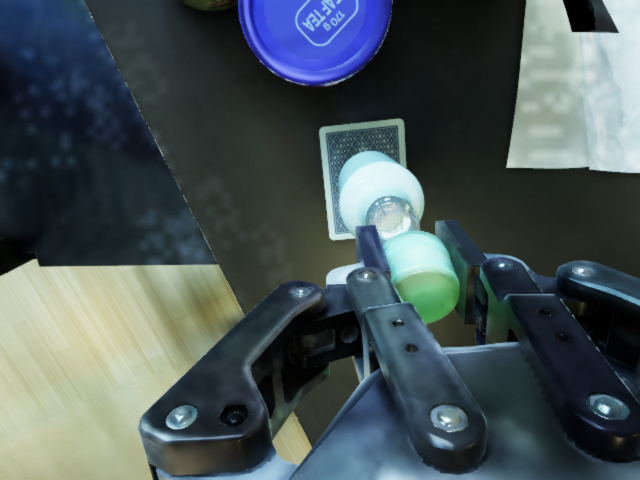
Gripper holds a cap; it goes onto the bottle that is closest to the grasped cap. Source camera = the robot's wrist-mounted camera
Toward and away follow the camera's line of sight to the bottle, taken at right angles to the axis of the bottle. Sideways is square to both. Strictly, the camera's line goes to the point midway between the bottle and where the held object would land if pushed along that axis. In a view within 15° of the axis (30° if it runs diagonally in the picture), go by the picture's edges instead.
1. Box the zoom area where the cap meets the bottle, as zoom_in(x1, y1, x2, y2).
zoom_in(350, 160, 490, 300)
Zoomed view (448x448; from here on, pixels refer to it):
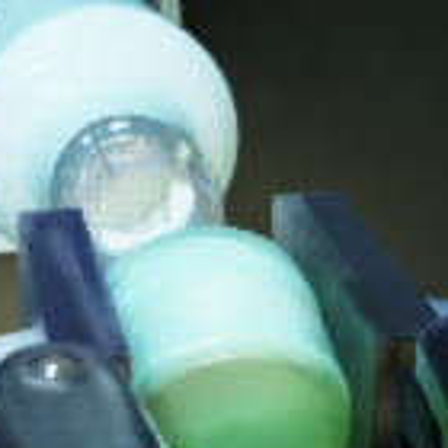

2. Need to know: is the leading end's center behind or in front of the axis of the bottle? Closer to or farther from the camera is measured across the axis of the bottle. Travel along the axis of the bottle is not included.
behind

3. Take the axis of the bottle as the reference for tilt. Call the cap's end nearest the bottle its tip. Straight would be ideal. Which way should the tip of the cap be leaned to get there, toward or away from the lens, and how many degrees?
Away from the lens, 16°

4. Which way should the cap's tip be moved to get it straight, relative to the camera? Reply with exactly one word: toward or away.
away
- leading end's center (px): [195, 323]
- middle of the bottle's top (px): [152, 237]
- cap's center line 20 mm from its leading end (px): [232, 438]
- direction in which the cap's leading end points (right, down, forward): [-0.01, -0.53, 0.85]
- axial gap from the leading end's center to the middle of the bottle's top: 32.4 mm
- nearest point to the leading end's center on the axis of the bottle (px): [191, 309]
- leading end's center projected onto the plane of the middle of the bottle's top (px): [155, 248]
